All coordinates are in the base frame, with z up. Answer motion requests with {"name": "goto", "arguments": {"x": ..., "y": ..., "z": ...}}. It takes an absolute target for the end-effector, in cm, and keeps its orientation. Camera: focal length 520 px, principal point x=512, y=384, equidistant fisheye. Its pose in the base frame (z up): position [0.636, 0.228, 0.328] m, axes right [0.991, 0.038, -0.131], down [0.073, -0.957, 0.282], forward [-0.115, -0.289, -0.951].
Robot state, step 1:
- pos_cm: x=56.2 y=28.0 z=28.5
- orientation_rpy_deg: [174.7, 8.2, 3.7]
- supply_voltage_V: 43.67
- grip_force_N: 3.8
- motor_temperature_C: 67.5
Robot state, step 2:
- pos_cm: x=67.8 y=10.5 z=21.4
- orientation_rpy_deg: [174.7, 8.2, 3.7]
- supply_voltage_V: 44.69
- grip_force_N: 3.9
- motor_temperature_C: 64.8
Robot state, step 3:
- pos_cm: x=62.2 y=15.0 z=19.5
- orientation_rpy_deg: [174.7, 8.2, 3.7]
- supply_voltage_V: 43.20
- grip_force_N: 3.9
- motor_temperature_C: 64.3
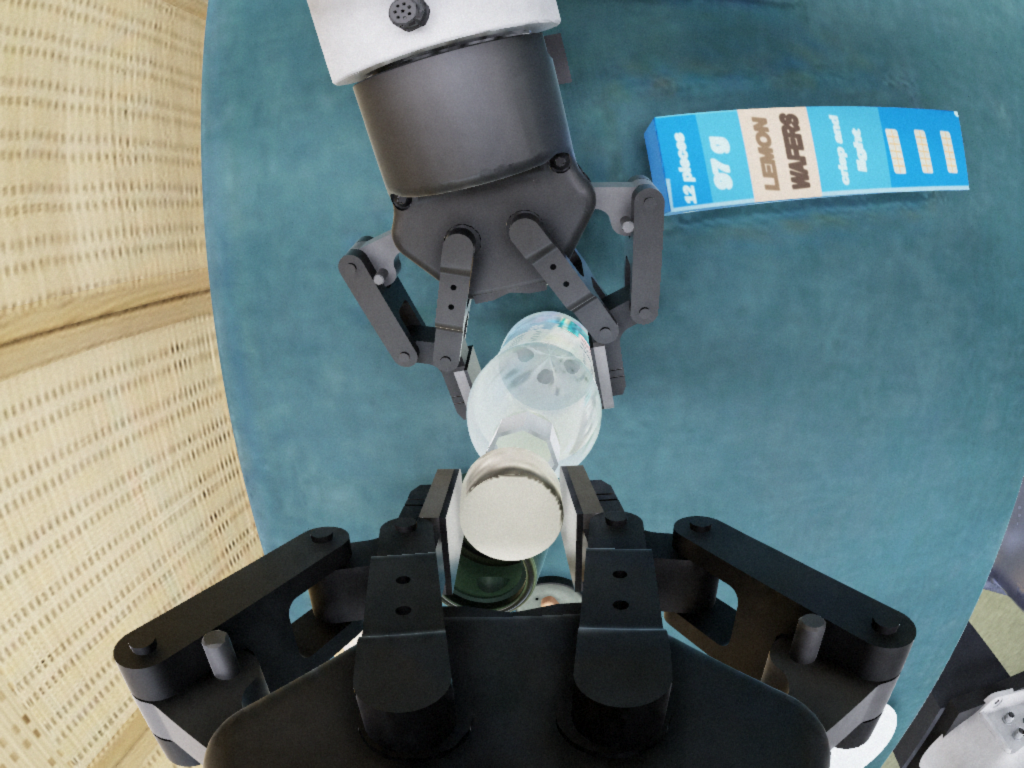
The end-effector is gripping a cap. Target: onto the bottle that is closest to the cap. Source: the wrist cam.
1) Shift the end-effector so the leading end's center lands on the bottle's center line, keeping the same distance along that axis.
{"name": "goto", "arguments": {"x": 62.3, "y": 15.3, "z": 19.5}}
